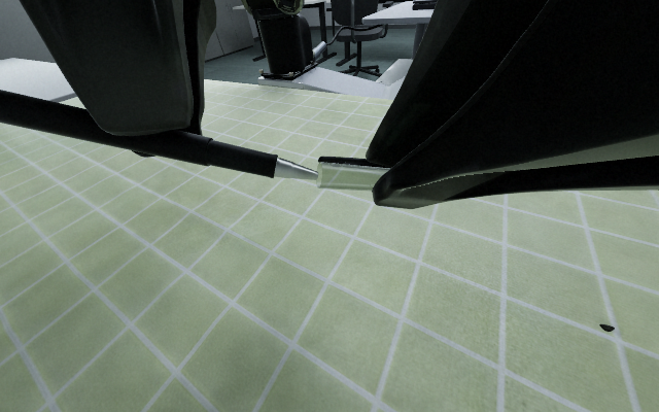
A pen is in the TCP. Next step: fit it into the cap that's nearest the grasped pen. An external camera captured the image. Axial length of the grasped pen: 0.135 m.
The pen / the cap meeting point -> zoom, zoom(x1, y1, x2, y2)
zoom(230, 120, 340, 230)
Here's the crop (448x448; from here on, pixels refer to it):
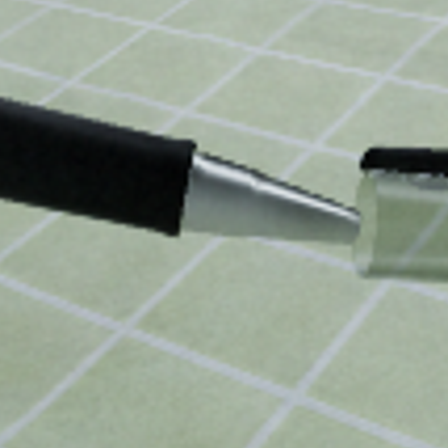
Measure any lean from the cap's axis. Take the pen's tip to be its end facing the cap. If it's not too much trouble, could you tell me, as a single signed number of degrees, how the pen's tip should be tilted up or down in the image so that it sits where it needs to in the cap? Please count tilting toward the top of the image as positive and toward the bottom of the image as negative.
+8°
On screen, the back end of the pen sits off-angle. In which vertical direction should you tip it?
Down
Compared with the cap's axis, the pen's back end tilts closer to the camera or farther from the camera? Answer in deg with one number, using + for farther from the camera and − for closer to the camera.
3
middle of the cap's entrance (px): (363, 225)
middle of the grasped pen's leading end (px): (358, 228)
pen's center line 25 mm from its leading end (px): (72, 164)
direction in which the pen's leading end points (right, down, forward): [0.95, 0.18, 0.24]
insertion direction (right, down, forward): [0.96, 0.03, 0.28]
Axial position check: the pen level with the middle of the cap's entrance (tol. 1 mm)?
yes
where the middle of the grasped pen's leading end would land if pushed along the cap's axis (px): (363, 228)
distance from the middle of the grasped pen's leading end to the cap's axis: 0.4 mm
